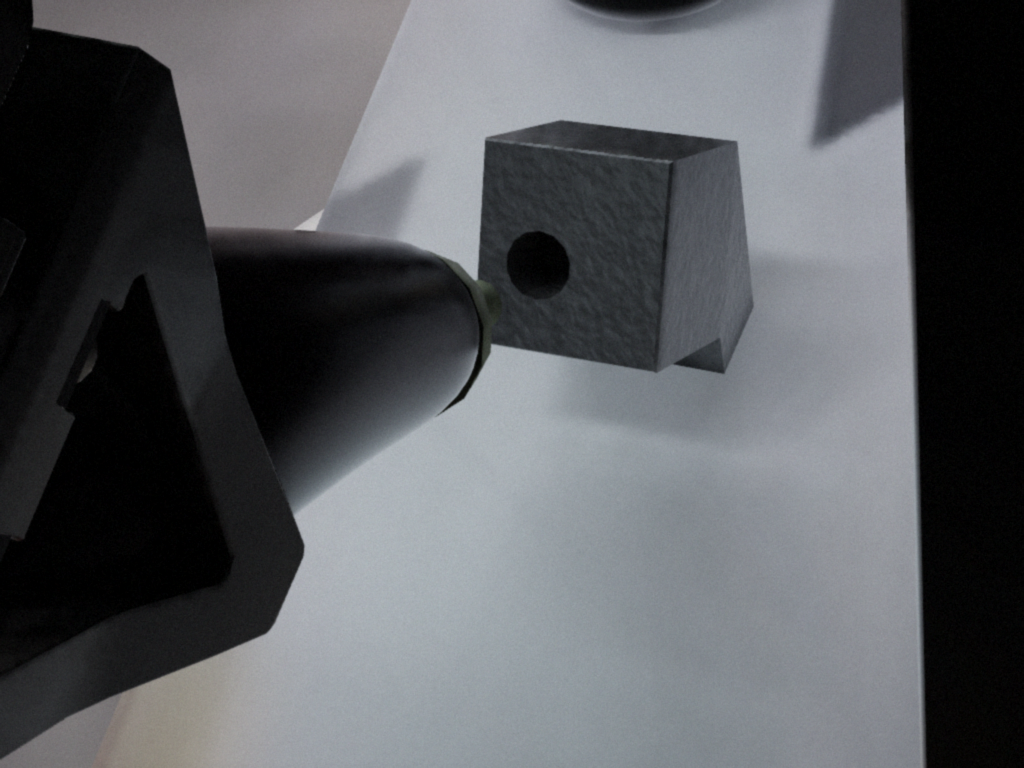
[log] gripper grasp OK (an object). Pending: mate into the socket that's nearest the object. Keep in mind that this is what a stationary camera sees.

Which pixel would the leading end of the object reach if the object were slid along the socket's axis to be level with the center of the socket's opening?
(537, 281)
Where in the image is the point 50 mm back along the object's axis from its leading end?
(322, 370)
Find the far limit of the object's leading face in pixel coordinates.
(459, 311)
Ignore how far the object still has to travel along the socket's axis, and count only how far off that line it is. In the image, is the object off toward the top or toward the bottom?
Bottom
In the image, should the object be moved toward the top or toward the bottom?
Top
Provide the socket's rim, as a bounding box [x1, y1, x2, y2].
[507, 230, 569, 299]
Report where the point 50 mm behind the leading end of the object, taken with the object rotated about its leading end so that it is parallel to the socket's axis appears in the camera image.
(326, 364)
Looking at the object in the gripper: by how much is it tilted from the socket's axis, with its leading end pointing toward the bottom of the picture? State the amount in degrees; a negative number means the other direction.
-1
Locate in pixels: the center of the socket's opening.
(537, 265)
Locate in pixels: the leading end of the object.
(479, 304)
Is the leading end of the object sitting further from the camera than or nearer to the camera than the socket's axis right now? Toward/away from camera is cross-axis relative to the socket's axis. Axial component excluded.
Further
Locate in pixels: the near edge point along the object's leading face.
(500, 296)
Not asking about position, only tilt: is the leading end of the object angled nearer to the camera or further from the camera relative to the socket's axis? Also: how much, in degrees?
Nearer, 1°
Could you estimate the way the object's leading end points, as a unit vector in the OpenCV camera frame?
[0.45, -0.23, 0.87]
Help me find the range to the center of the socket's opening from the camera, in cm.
35.2 cm
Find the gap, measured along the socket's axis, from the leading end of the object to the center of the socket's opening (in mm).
23.0 mm
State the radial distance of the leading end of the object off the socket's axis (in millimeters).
2.9 mm
